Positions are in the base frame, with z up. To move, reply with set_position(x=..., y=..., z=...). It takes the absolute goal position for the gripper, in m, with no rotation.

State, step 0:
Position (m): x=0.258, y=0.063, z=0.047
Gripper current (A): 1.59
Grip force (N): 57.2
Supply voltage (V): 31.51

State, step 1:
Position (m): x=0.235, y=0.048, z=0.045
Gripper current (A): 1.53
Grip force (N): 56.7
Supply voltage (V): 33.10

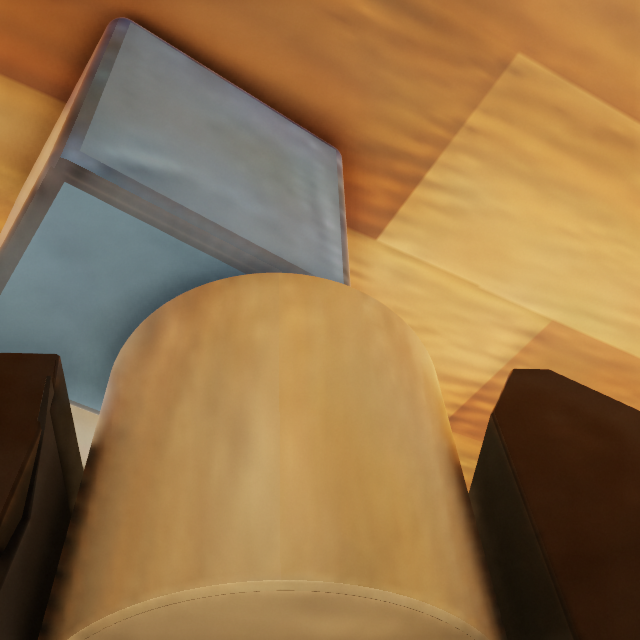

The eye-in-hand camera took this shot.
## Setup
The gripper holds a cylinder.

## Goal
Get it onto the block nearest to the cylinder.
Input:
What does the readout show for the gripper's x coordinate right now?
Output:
0.235 m
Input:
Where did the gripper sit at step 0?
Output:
x=0.258, y=0.063, z=0.047
